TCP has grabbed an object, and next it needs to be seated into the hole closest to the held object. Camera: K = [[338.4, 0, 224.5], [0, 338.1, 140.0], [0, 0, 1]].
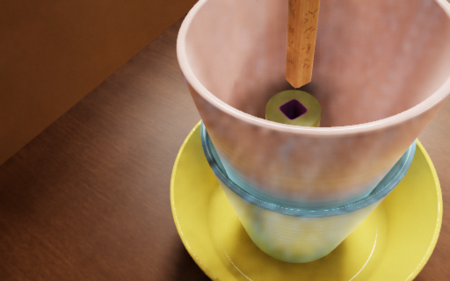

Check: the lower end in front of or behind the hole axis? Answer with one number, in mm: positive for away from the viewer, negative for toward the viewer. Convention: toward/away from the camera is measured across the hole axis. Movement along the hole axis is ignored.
-5
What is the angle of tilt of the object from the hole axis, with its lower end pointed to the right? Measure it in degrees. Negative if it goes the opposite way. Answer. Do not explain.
-0.1
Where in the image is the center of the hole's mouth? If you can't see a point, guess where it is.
(293, 109)
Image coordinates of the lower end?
(297, 80)
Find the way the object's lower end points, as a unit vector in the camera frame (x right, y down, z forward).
[0.12, 0.60, 0.79]
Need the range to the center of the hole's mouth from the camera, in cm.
13.9 cm
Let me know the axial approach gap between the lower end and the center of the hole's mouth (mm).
20
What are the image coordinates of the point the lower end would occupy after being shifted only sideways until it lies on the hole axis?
(295, 70)
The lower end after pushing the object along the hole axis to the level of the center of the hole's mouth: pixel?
(295, 118)
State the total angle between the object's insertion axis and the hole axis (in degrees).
0.1
